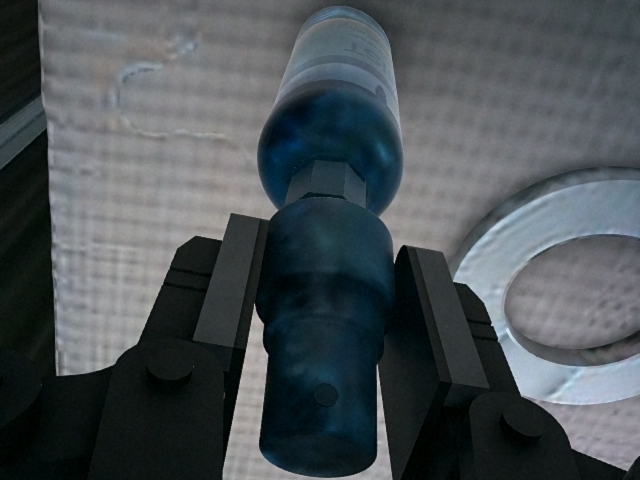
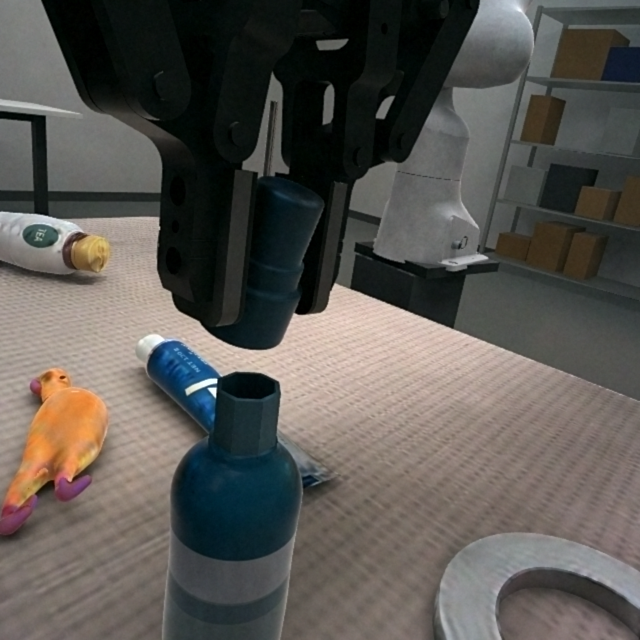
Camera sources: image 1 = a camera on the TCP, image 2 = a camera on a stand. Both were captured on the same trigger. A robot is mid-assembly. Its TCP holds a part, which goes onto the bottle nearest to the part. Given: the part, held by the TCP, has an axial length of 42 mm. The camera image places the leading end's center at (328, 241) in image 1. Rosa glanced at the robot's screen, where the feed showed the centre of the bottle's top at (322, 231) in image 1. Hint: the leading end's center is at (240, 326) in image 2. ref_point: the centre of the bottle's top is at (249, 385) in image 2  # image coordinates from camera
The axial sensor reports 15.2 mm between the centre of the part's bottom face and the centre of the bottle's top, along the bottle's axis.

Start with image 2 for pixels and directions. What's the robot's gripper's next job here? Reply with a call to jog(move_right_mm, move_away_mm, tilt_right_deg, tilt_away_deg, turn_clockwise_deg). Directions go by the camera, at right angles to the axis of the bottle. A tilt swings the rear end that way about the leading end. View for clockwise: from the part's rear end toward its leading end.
jog(4.1, -6.0, -12, 10, 0)
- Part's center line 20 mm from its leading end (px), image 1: (321, 329)
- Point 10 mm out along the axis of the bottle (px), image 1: (318, 256)
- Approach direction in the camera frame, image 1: [0.07, -0.53, 0.85]
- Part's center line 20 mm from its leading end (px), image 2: (261, 264)
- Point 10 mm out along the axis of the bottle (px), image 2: (252, 353)
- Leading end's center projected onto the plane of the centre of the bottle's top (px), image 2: (235, 375)
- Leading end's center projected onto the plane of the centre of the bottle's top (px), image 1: (332, 203)
